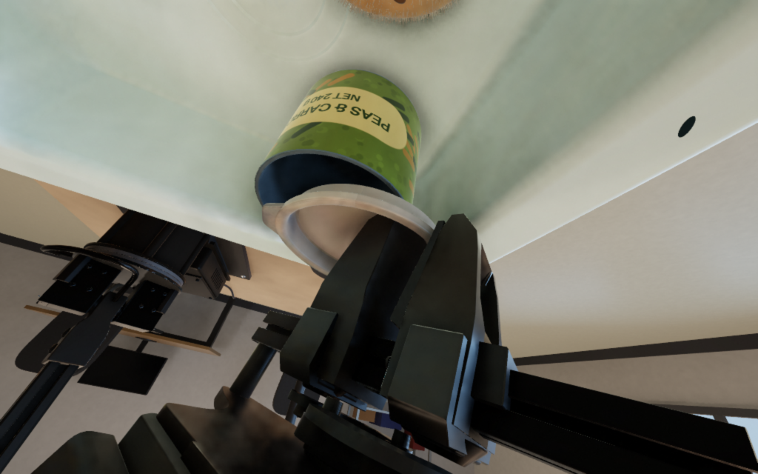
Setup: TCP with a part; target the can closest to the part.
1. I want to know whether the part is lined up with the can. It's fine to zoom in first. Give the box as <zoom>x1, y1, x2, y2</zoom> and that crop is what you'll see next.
<zoom>140, 54, 560, 474</zoom>
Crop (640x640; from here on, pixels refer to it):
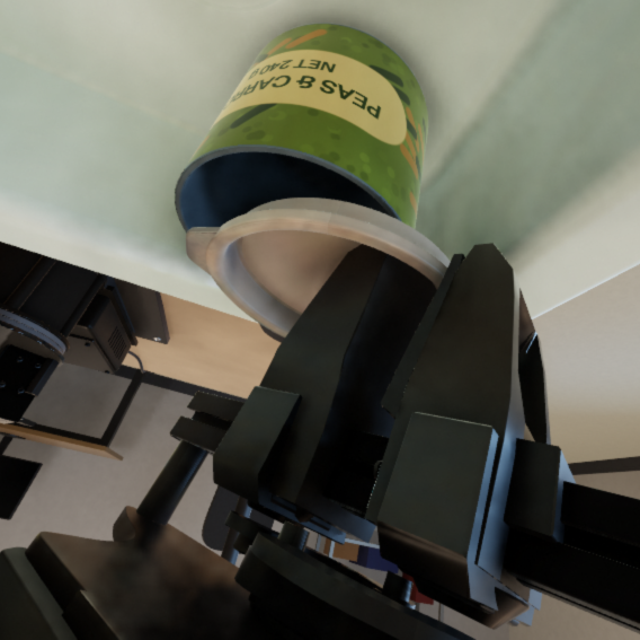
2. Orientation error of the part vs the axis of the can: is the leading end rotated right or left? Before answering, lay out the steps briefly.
Leading end at (346, 278)
10 mm back along its center line: (335, 311)
If it were straight, that would be at (338, 312)
The difference has a component of 2.3 px left
At about 4.07 px/mm, that's 2.3 / 4.07 = 0.6 mm
Its tail end leans asin(0.6 / 10) = 3° that way, so its leading end points right
Answer: Right
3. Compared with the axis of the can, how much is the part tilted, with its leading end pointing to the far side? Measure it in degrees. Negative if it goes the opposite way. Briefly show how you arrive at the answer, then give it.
If it were straight, the part would be seen about 57° from end-on
It's seen about 59° from end-on
Its tail end leans 59 - 57 = 2° to the far side, so its leading end points to the near side
Answer: -2
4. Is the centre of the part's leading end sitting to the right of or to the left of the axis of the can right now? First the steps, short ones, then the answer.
Leading end at (346, 278), can at (293, 245)
Gap along the axis ≈ 7.0 mm
Pushed straight in, it lands at (351, 257)
Its miss has a component of 58.5 px right
Scale that way ≈ 3.74 px/mm
Offset = 58.5 / 3.74 = 15.6 mm
Answer: Right
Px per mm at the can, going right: 3.8
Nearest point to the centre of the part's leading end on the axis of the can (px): (286, 266)
